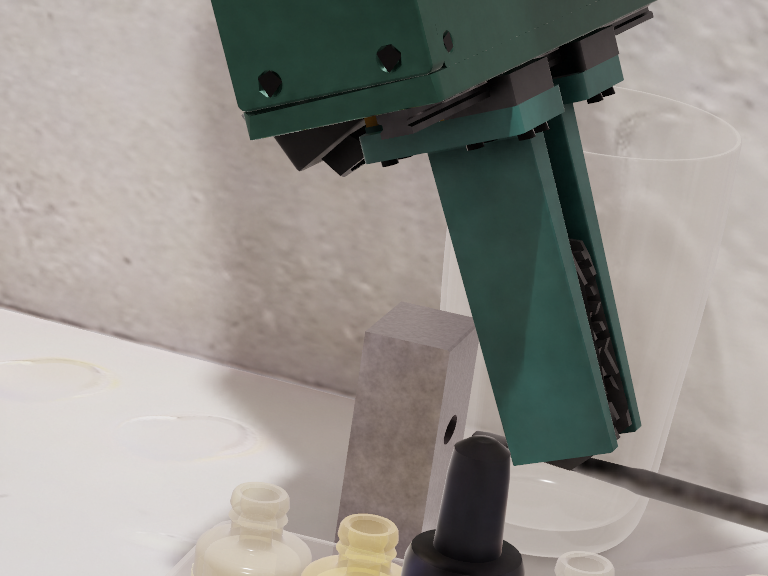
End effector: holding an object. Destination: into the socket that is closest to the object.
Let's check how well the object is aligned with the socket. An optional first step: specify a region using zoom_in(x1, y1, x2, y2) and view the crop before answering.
zoom_in(430, 360, 530, 460)
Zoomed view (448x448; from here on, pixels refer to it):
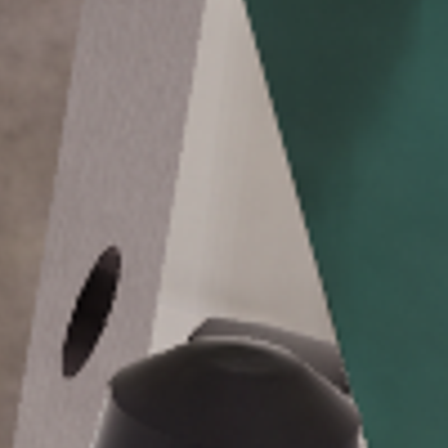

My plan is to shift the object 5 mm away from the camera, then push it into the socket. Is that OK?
No. Tilt the object's tail end 2.8° up in the image and 6.1° away from the camera, pivoting on its leading end. Then make that move, and slide it straight in.
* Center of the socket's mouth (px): (91, 312)
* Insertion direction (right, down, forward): [-0.95, -0.21, 0.24]
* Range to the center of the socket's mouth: 63.3 cm
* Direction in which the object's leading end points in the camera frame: [-0.90, -0.25, 0.35]
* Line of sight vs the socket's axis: 78.0°
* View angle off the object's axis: 72.4°

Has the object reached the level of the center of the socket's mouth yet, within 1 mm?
No
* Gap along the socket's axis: 7 mm
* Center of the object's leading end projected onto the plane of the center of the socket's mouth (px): (74, 299)
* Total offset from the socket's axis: 5 mm
